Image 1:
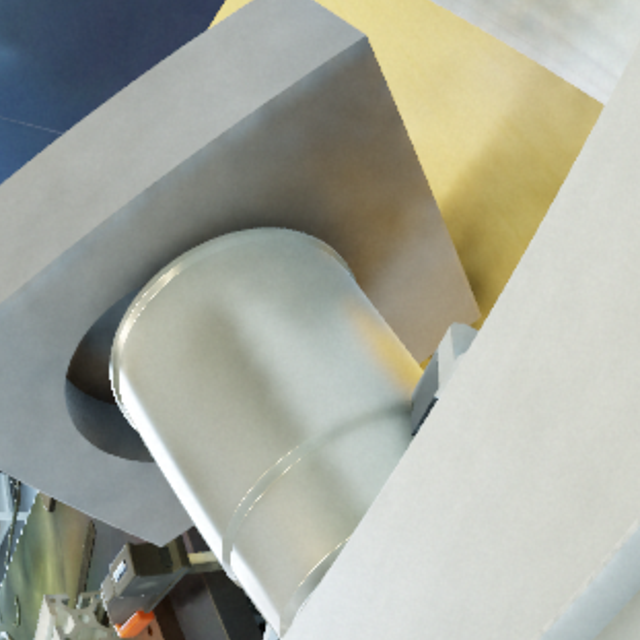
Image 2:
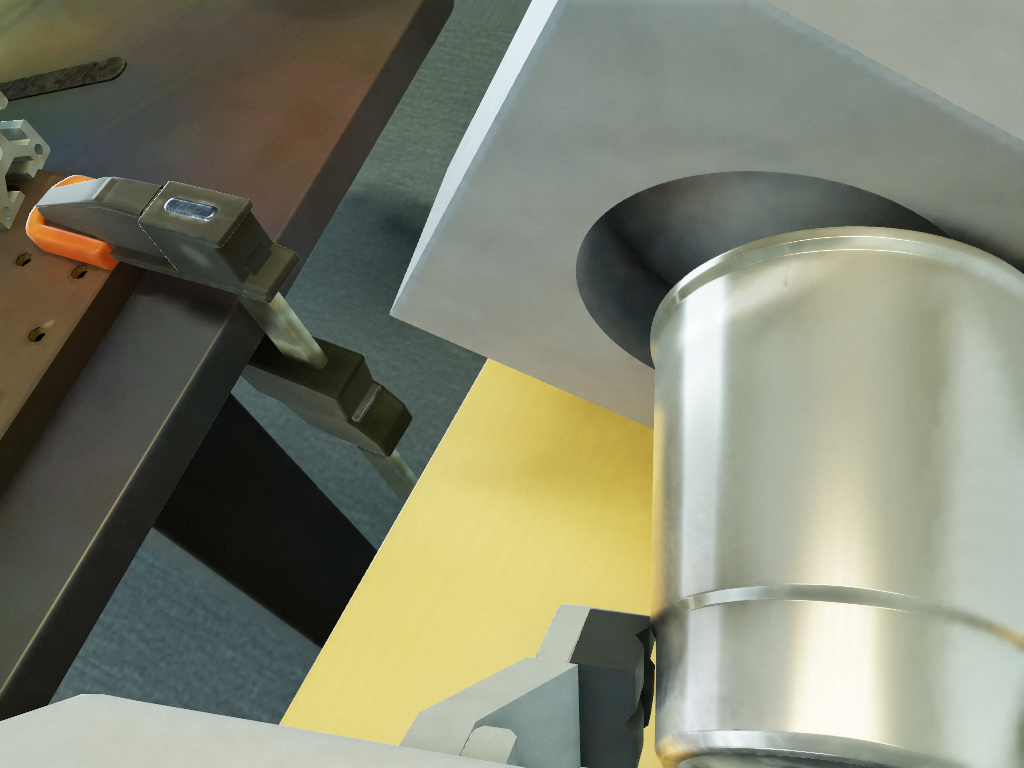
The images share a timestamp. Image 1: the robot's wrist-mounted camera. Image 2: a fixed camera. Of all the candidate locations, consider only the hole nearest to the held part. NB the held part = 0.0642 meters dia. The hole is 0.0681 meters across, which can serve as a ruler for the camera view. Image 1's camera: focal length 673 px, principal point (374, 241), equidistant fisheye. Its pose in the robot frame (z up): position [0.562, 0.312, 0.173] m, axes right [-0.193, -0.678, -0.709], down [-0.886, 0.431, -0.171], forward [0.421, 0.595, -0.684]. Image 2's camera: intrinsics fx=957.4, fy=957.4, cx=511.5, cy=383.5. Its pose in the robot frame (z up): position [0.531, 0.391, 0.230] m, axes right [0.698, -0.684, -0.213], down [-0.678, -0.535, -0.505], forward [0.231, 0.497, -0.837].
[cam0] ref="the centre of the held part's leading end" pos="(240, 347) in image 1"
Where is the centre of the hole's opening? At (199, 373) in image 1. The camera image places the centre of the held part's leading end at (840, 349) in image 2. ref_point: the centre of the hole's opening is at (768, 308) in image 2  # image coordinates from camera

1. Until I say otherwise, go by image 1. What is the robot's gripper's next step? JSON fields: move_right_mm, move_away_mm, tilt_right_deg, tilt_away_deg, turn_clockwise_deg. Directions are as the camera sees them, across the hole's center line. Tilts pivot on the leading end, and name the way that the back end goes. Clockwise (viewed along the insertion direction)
{"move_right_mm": -11.8, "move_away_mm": 6.3, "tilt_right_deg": -3, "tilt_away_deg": 5, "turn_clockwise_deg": 0}

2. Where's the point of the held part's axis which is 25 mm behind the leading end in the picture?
(286, 416)

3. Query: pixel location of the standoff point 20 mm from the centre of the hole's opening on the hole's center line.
(229, 433)

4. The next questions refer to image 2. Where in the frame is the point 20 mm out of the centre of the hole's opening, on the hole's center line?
(749, 408)

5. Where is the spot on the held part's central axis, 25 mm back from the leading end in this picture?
(838, 481)

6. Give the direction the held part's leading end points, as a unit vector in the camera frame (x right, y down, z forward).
[0.18, -0.85, 0.50]

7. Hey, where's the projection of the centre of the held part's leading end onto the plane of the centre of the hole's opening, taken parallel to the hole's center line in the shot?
(843, 330)

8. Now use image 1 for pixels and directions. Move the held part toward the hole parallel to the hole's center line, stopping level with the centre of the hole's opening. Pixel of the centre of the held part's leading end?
(234, 336)

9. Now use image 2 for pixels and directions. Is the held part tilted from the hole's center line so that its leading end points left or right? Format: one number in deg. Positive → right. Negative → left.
-6

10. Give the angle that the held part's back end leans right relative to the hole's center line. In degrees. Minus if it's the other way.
6
